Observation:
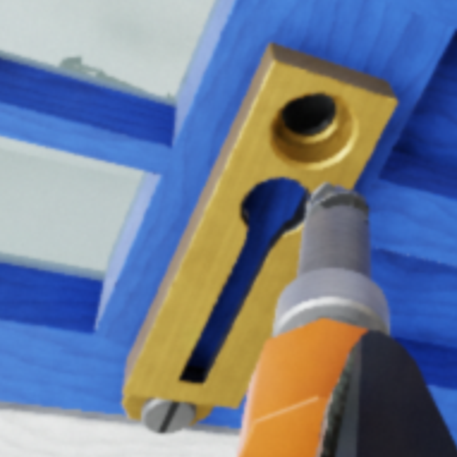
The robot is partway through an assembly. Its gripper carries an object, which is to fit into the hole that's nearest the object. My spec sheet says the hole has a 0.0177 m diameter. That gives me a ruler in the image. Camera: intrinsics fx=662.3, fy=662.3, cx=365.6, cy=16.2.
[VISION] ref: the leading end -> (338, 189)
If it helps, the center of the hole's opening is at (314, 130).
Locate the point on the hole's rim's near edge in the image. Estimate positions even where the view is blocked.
(304, 96)

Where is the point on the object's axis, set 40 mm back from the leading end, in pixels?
(330, 358)

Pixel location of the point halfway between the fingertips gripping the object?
(335, 388)

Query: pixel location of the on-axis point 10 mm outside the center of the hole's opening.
(321, 156)

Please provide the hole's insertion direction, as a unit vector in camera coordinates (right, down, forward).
[-0.21, -0.38, 0.90]

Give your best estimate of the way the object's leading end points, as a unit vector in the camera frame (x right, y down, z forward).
[-0.01, -0.34, 0.94]

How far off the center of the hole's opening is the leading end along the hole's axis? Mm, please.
18.4 mm

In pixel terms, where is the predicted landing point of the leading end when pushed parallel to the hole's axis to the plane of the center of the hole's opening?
(323, 138)

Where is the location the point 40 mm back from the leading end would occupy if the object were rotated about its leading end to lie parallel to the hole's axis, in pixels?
(388, 362)

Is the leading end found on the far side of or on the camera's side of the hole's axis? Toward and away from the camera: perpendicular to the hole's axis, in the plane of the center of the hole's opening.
Far side

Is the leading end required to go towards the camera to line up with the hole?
Yes

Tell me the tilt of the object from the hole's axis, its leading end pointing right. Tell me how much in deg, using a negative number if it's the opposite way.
10.9

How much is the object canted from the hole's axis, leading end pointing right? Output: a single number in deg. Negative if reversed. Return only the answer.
10.9

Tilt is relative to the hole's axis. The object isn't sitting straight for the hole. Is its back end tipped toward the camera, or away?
Toward

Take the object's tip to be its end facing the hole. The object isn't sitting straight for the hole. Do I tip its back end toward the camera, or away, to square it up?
Away

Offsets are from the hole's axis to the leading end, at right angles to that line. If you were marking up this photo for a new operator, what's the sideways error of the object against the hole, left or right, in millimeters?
Right, 1.6 mm

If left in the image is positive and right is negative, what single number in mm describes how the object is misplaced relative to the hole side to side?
-1.6 mm

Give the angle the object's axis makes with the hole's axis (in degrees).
12.0°
